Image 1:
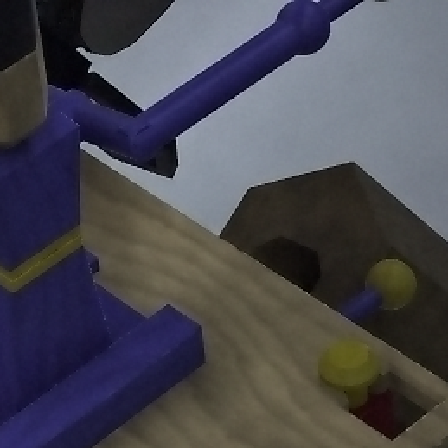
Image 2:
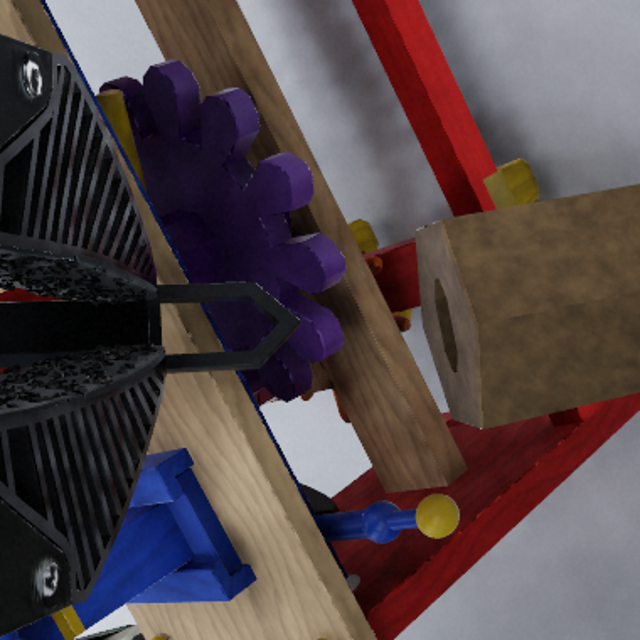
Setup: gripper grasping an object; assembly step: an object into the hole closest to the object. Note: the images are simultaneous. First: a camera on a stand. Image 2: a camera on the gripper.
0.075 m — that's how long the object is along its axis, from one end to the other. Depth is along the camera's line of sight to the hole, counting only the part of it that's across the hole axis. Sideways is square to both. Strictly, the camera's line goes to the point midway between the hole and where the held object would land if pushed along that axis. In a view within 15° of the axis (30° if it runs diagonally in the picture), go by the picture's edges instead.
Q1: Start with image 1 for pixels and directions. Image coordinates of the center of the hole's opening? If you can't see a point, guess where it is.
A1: (282, 269)

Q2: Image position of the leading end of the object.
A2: (174, 171)

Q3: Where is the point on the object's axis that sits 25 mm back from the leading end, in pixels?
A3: (68, 87)

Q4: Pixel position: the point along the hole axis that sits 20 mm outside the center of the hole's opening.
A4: (211, 212)

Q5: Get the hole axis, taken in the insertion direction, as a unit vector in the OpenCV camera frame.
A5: [0.62, 0.45, 0.64]

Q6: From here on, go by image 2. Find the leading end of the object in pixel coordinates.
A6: (299, 323)

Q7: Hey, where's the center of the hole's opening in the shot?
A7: (445, 325)

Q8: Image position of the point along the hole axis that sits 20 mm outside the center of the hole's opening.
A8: (339, 347)

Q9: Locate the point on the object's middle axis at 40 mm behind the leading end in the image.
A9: (55, 333)

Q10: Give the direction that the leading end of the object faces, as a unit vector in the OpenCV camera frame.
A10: [0.94, -0.03, 0.33]

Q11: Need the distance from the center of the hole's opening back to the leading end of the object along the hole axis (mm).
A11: 26 mm

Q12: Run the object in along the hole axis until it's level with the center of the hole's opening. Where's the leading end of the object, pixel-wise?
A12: (442, 294)

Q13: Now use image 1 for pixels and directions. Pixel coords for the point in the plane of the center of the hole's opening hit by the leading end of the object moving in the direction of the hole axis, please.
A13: (269, 247)

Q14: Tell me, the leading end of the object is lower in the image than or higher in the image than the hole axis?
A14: Higher

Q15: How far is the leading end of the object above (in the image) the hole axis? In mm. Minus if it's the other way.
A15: 1

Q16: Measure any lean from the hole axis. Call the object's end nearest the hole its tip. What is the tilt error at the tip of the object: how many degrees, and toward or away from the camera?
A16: 9° toward the camera

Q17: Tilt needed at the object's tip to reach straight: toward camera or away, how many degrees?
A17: Away, 9°

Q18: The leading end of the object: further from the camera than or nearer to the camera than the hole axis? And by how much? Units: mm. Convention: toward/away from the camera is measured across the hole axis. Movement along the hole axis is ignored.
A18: Further, 6 mm

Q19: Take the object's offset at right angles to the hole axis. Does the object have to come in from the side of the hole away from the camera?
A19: Yes
